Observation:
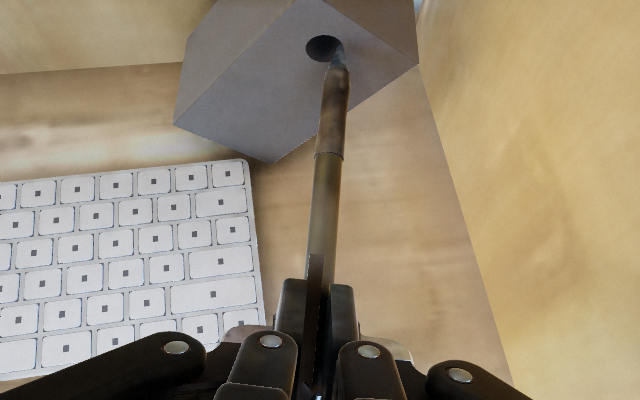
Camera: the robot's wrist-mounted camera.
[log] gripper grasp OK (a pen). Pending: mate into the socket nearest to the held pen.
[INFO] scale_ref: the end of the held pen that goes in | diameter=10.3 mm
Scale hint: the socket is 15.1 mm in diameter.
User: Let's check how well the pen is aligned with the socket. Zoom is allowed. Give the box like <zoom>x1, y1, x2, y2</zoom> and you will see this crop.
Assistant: <zoom>280, 0, 440, 160</zoom>
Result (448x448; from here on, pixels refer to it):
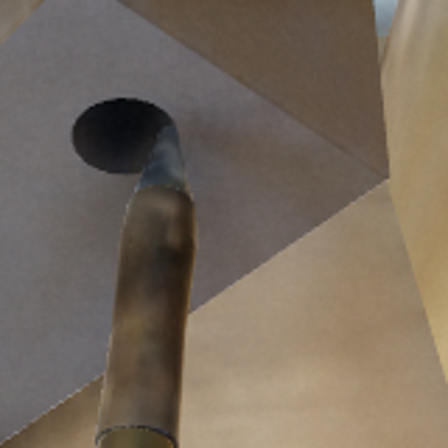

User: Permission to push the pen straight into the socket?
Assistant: Not yet. Swing the pen's rear end 4 degrees to the right and 2 degrees toward the viewer, pivoting on its leading end. Move the pen 6.2 mm to the left and 3.5 mm away from the viewer. Then slide it straight in.

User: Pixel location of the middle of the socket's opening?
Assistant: (124, 137)

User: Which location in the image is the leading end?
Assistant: (169, 130)

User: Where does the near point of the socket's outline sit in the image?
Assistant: (124, 97)

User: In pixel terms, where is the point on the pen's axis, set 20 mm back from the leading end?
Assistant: (158, 249)

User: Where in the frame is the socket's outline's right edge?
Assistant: (179, 137)

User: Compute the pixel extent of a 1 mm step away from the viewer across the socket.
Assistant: 5.1

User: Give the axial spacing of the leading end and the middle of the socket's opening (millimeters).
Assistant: 2.0

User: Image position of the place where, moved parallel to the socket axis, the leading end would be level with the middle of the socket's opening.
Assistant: (169, 119)

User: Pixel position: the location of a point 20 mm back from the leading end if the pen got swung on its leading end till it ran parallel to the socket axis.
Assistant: (169, 245)

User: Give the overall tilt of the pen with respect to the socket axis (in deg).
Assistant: 5
